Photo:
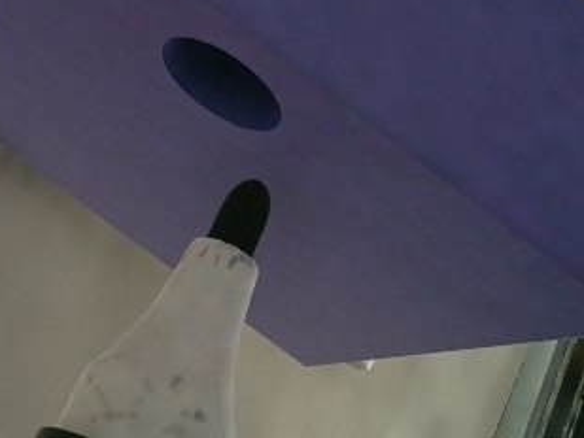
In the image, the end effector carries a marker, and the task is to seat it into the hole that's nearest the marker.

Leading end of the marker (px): (258, 181)
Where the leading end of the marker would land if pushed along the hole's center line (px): (283, 143)
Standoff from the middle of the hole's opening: 5 mm
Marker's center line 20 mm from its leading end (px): (164, 393)
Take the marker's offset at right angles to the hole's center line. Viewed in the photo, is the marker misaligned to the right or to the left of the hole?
Right
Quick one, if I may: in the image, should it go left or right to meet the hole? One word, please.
left
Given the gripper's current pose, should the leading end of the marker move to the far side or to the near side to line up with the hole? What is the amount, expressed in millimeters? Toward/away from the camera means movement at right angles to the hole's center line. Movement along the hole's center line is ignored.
Near side, 3 mm
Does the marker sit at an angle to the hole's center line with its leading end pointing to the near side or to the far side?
Far side
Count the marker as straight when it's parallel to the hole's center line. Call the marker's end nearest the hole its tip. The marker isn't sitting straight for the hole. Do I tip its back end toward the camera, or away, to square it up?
Away
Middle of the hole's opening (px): (220, 85)
